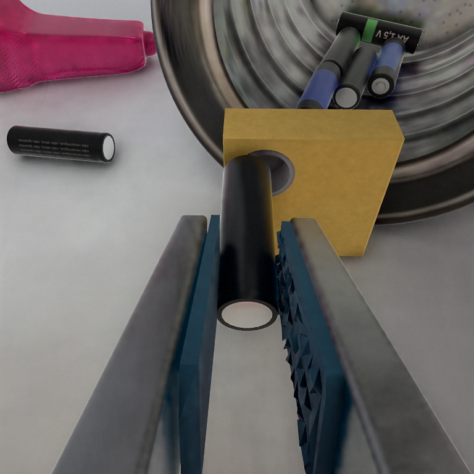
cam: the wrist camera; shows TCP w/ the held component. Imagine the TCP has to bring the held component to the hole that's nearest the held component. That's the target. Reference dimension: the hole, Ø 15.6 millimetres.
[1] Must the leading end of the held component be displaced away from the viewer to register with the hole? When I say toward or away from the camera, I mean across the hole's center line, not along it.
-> Yes
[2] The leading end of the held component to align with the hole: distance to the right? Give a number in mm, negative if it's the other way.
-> 5.3
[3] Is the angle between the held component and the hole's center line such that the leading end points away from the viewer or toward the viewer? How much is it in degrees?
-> 0.2° toward
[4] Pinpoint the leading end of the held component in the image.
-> [246, 170]
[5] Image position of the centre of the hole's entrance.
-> [264, 174]
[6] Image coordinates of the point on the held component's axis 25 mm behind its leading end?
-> [246, 230]
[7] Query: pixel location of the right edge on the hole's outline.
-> [290, 174]
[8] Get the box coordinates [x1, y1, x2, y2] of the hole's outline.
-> [239, 154, 290, 194]
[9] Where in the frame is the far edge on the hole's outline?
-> [264, 194]
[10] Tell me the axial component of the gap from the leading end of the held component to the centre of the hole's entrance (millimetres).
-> 1.0
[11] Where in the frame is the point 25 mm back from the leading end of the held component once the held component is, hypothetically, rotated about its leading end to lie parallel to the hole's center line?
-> [246, 230]
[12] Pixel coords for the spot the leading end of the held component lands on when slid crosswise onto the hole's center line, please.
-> [264, 176]
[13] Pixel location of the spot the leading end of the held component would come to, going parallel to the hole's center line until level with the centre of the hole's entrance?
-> [246, 168]
